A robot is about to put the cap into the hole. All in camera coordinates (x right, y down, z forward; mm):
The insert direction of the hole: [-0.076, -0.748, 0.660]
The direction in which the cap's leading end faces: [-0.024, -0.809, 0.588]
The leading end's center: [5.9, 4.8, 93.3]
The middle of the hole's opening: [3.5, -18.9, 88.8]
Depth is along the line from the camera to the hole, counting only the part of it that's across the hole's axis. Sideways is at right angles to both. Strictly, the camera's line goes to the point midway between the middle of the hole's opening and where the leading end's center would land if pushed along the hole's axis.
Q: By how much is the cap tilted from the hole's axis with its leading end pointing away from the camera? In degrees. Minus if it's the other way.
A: -5
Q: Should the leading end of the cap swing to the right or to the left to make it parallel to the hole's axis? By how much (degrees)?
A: Left, 4 degrees
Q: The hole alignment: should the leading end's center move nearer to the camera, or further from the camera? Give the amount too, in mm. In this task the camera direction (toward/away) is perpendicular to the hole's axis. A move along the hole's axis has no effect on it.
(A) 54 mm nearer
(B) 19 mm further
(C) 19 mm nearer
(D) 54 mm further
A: C
